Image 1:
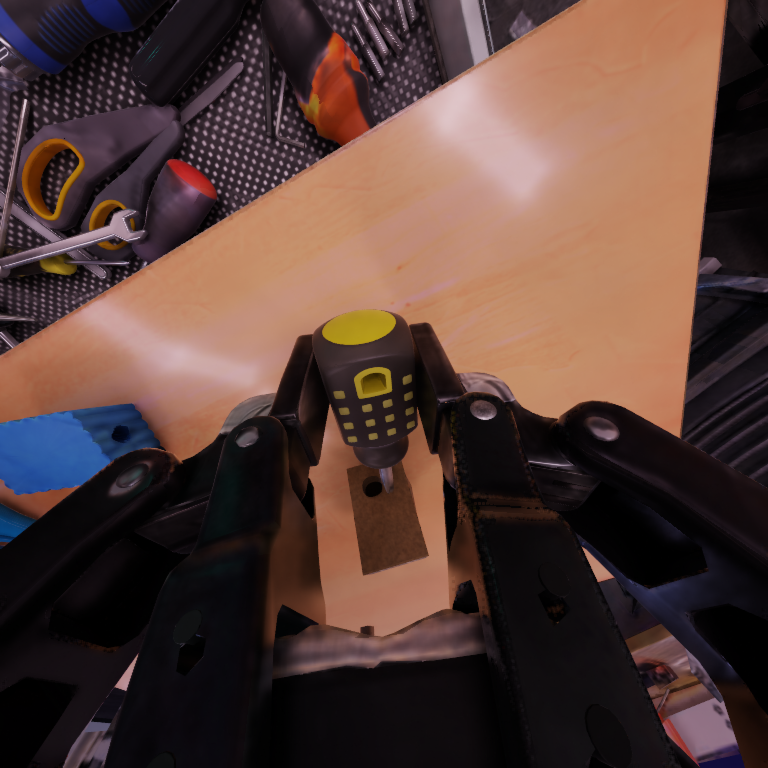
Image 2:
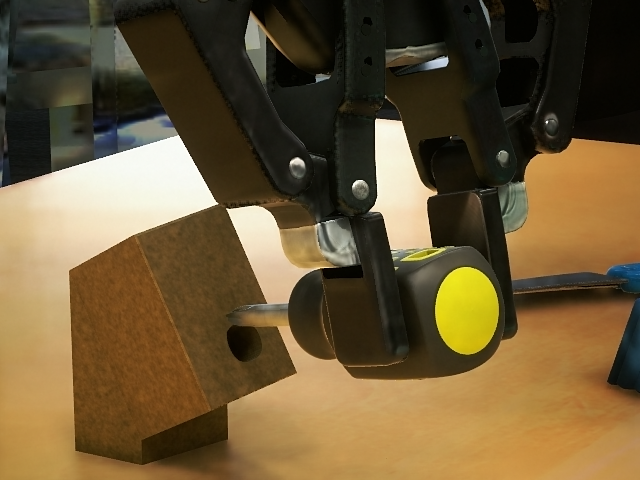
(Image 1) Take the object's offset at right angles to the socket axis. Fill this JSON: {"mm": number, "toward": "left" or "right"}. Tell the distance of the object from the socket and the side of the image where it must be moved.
{"mm": 10.6, "toward": "left"}
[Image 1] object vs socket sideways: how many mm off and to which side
10.6 mm, right
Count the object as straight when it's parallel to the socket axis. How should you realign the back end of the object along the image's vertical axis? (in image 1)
Tilt it down
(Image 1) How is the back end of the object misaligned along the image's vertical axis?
Tilted up
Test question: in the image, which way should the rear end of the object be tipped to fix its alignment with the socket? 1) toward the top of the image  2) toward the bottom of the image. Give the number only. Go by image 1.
2
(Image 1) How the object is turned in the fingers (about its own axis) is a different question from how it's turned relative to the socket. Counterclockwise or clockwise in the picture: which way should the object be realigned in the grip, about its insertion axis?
clockwise
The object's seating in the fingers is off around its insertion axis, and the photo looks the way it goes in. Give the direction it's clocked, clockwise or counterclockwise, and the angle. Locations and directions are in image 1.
counterclockwise, 19°
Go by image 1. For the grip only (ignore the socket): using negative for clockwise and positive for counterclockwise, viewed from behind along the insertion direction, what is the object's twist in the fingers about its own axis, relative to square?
19°
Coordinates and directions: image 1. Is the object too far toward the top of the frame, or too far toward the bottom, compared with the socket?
Too far toward the bottom
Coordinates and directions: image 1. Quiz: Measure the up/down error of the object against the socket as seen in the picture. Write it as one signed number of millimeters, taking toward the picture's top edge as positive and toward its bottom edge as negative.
-5.4 mm
